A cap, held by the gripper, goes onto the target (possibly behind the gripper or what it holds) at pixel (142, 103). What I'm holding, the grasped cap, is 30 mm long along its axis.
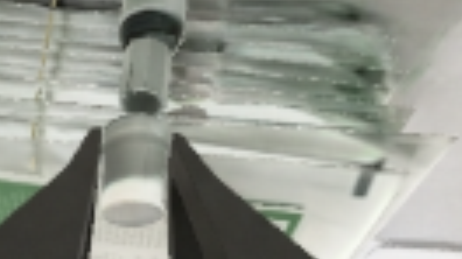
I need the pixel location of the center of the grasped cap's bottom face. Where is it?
[137, 131]
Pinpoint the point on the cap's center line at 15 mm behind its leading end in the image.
[135, 172]
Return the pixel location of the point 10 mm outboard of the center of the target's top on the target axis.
[139, 127]
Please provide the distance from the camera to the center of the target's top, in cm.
20.0 cm
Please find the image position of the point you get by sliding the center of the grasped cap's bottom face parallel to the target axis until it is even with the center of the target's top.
[142, 86]
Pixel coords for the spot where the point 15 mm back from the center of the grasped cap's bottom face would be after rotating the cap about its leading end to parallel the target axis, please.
[133, 171]
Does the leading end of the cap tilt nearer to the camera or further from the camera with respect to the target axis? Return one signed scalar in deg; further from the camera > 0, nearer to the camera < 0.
-0.1
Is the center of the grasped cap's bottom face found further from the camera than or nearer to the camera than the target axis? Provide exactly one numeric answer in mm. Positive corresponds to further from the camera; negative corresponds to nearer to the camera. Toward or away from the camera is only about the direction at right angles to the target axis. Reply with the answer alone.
-9.6
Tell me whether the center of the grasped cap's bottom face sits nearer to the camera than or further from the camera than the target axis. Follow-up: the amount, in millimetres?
nearer, 9.6 mm
